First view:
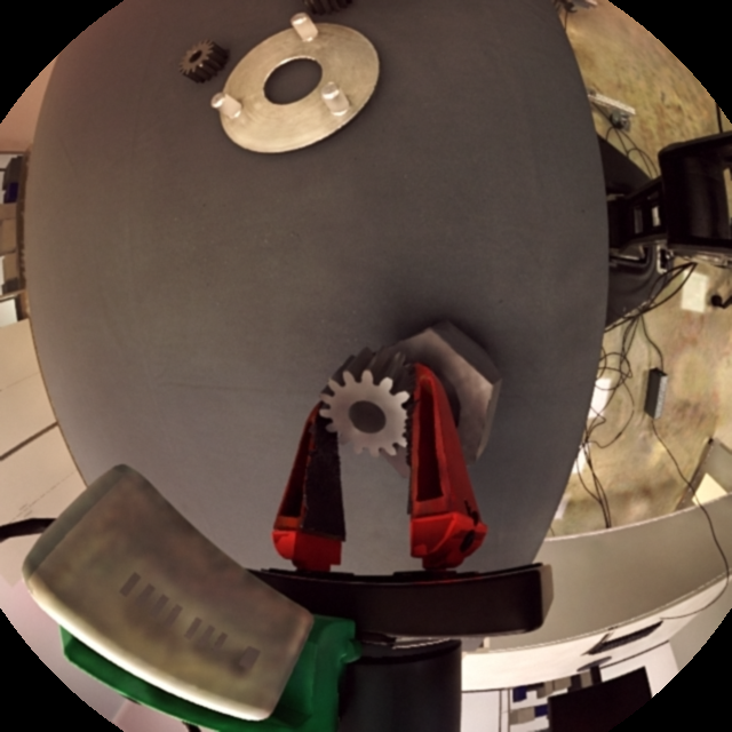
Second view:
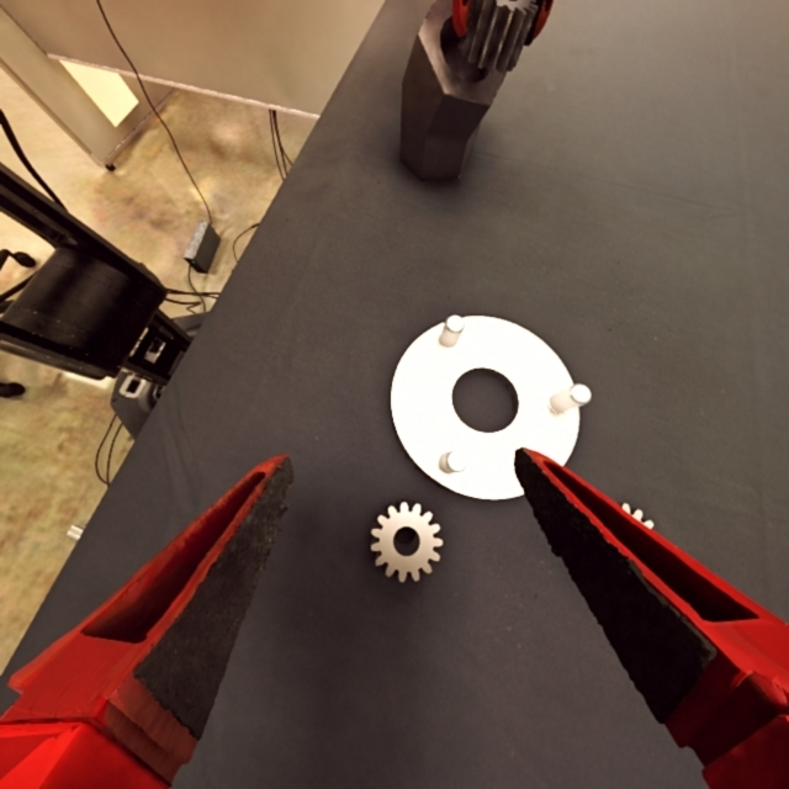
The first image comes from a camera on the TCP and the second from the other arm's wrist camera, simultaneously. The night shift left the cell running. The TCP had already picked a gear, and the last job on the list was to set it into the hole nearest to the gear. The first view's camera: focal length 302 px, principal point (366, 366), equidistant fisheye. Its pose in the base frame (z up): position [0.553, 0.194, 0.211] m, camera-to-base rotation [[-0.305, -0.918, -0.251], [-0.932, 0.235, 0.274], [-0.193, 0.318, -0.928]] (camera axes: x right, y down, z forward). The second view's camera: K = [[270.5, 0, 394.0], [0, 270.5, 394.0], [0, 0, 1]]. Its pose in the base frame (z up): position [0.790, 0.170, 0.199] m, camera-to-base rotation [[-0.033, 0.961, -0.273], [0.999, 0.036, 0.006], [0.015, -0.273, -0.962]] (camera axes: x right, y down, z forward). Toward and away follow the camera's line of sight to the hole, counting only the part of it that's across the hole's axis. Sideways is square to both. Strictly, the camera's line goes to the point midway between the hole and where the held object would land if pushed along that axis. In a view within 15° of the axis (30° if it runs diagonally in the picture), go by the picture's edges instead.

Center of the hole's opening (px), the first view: (417, 408)
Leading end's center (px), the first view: (382, 387)
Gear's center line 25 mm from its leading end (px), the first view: (367, 417)
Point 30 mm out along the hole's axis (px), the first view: (388, 421)
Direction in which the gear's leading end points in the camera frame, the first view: [0.30, -0.41, 0.86]
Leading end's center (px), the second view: (486, 56)
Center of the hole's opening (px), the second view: (467, 48)
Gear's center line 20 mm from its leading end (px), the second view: (501, 9)
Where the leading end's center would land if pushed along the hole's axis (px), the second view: (477, 73)
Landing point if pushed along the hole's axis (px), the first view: (394, 385)
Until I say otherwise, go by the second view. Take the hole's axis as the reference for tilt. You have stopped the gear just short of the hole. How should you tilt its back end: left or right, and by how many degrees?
Right, 16°
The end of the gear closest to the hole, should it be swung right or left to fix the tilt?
It should be swung left.
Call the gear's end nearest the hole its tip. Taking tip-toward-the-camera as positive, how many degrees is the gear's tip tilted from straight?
19 degrees
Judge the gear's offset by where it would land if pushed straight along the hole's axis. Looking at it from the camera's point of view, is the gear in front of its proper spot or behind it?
front
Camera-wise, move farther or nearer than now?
Farther
